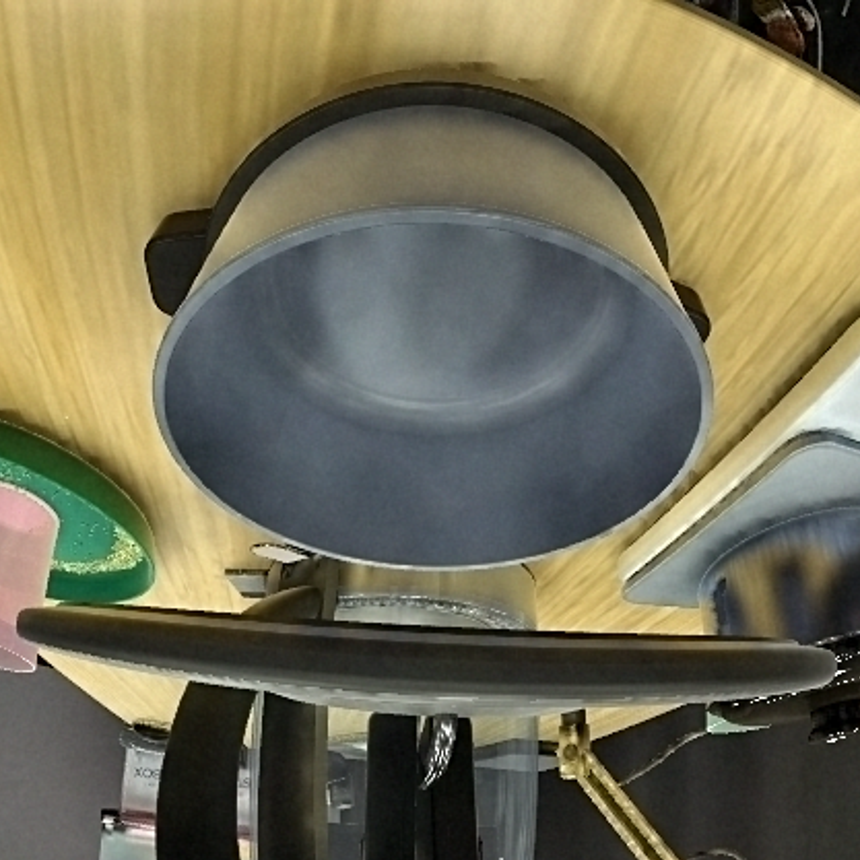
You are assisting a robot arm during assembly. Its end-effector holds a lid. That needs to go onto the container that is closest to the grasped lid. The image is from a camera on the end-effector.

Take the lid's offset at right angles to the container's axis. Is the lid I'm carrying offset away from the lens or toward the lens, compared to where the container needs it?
It's offset toward the lens.
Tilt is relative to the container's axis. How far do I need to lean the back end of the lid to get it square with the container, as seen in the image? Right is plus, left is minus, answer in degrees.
2°
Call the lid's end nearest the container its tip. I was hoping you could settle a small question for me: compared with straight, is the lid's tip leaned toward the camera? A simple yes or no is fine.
Yes
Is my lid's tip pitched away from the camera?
No.
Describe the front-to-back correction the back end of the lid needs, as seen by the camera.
Leaning toward the camera
